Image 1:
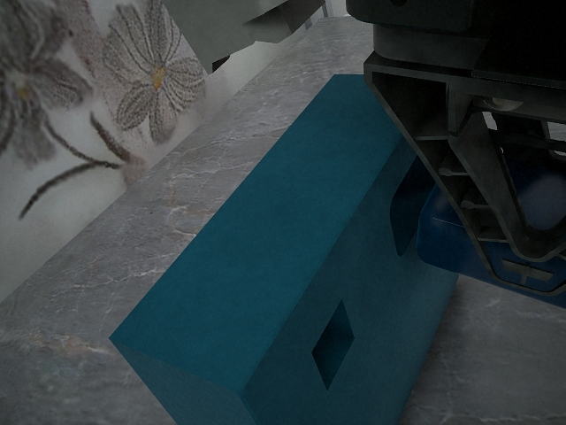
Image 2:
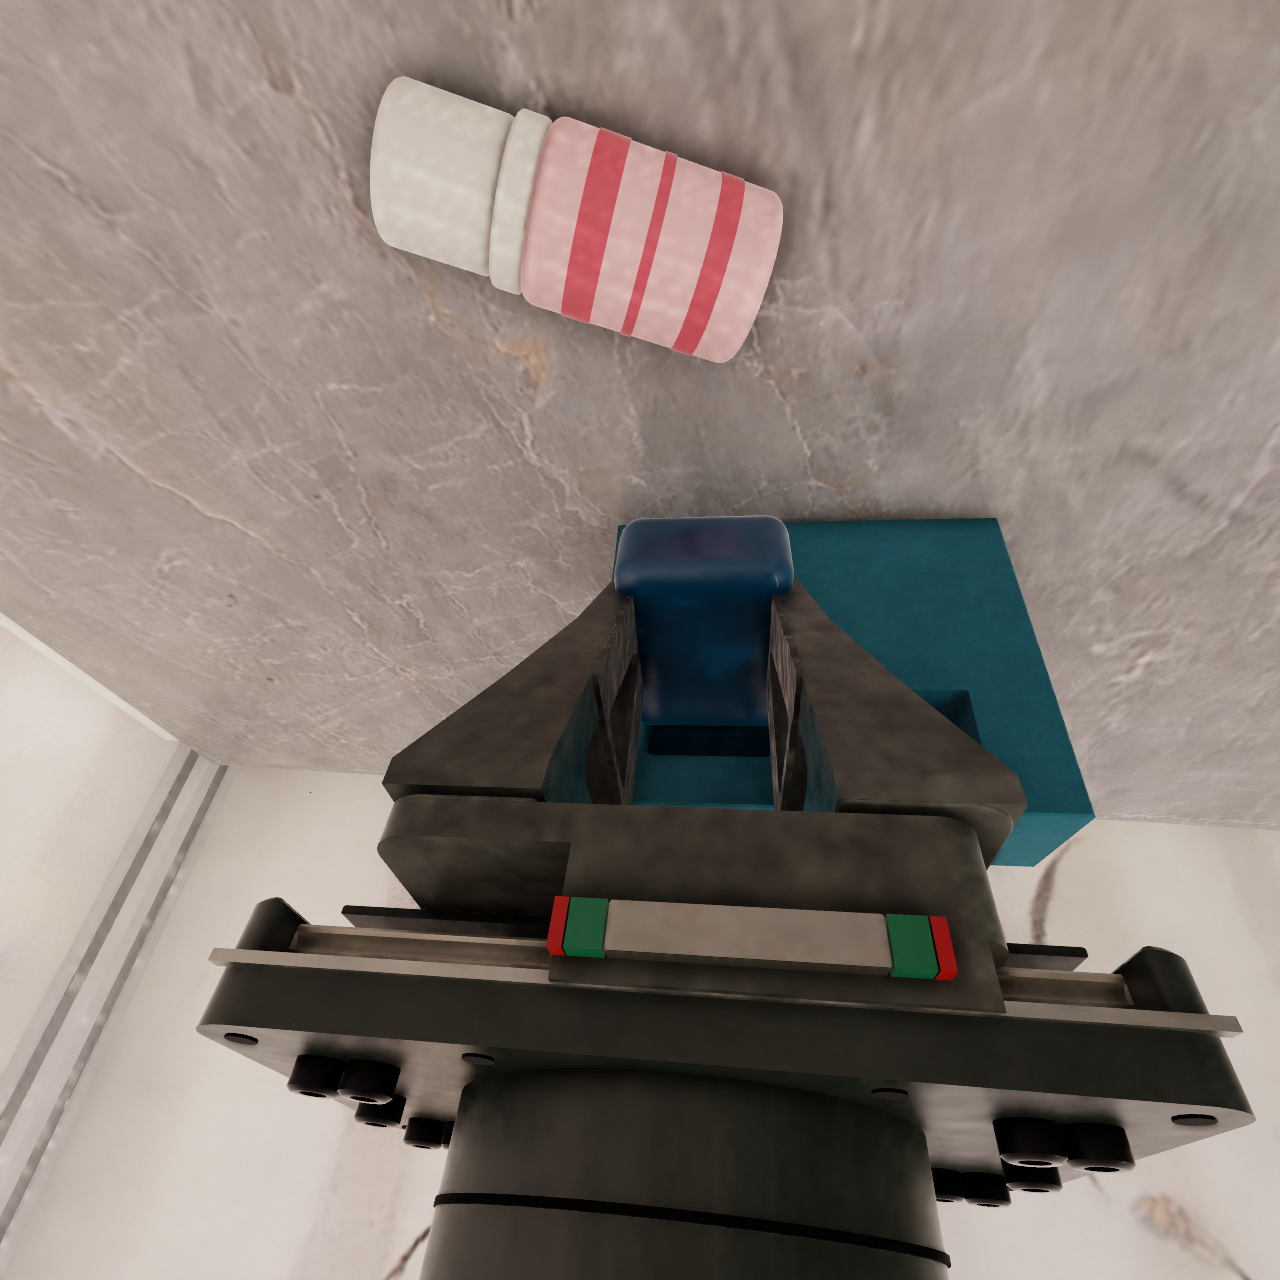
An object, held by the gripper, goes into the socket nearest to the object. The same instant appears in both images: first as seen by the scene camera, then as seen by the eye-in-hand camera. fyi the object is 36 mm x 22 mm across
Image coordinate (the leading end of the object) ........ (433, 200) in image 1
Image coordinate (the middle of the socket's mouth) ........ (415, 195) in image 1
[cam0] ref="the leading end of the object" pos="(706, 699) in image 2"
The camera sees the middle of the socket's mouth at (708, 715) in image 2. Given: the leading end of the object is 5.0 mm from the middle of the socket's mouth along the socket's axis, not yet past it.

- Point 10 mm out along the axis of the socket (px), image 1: (448, 199)
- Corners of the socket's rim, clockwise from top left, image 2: (640, 676), (779, 677), (783, 757), (634, 754)
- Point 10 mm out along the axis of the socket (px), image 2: (707, 695)
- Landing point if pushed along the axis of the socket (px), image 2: (706, 709)
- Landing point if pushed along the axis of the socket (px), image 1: (417, 198)

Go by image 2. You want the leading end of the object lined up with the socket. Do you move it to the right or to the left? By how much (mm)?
Right, 0.5 mm

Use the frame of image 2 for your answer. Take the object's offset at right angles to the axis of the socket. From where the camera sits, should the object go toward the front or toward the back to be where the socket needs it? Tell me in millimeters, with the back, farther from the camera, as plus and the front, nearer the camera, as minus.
-1.6 mm

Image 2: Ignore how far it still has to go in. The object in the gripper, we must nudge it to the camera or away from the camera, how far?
To the camera, 1.6 mm.

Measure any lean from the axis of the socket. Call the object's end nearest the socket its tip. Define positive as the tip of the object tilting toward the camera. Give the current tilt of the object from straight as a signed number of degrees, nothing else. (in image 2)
11.0

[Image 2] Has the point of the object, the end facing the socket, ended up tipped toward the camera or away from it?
Toward the camera
